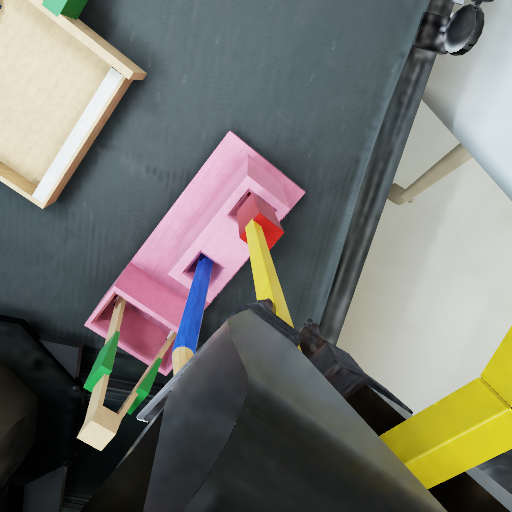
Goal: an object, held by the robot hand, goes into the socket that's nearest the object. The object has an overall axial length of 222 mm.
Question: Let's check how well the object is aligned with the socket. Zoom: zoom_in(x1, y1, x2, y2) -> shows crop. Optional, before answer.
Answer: zoom_in(180, 130, 310, 260)
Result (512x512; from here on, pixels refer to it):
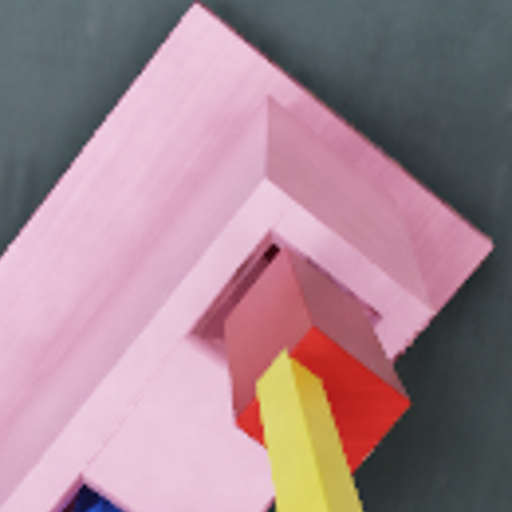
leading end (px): (292, 314)
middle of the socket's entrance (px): (282, 327)
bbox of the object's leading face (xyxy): [222, 244, 362, 383]
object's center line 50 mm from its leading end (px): (316, 393)
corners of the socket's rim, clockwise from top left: (271, 231), (380, 317), (292, 420), (185, 338)
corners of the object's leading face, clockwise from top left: (285, 244), (362, 306), (300, 383), (222, 323)
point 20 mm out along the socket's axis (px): (282, 365)
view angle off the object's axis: 12 degrees
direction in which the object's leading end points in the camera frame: [-0.06, -0.29, 0.95]
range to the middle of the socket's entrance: 27.4 cm
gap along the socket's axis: 12.9 mm
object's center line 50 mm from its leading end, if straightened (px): (296, 423)
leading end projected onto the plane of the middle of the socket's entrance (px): (292, 292)
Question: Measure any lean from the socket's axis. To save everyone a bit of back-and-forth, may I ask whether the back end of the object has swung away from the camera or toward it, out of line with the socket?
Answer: Toward
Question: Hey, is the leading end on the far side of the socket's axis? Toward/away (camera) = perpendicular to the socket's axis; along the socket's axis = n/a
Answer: no
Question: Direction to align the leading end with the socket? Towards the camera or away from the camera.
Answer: away
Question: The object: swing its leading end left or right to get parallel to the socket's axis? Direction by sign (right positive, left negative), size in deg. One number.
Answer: 3
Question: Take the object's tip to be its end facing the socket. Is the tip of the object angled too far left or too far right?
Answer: Too far left
